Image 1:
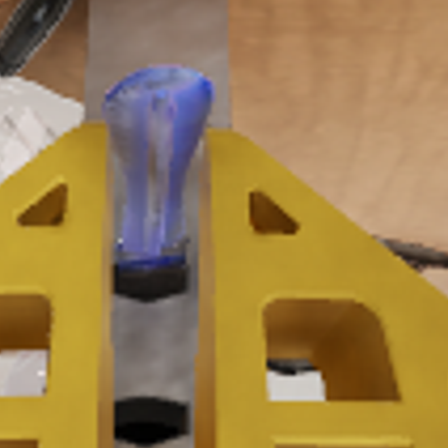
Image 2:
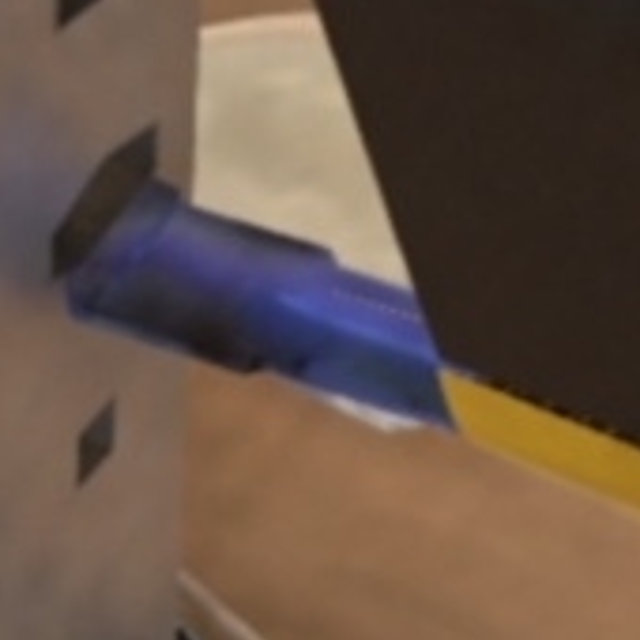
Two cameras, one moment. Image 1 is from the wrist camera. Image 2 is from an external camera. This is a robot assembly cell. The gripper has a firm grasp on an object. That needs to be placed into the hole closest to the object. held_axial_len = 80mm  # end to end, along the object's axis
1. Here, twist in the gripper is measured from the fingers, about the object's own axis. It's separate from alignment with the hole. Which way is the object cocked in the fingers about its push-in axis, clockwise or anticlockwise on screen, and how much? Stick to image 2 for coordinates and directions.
anticlockwise, 7°

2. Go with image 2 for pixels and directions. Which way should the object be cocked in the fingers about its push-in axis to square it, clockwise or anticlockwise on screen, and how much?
clockwise, 7°

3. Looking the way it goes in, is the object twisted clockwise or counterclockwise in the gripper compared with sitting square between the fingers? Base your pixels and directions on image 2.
It's twisted counterclockwise in the gripper.

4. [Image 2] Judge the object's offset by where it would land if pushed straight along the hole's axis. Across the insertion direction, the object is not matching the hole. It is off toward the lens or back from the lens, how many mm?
Back from the lens, 1.5 mm.

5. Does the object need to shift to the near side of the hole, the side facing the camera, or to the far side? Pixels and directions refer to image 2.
near

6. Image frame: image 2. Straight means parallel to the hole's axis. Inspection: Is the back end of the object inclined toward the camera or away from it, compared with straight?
The back end is inclined 2° toward the camera.

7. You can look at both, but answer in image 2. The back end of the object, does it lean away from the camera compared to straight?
No

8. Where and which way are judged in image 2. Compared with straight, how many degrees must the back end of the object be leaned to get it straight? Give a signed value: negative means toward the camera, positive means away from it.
+2°

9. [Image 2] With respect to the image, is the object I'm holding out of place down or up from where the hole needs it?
down

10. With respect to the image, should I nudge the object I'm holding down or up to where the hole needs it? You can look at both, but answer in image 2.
up

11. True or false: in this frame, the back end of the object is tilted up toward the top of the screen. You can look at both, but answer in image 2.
True

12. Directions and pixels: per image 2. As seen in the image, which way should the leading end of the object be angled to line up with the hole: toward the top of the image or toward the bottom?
top

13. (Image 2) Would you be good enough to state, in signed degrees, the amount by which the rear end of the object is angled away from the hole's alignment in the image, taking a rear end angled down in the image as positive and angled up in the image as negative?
-2°
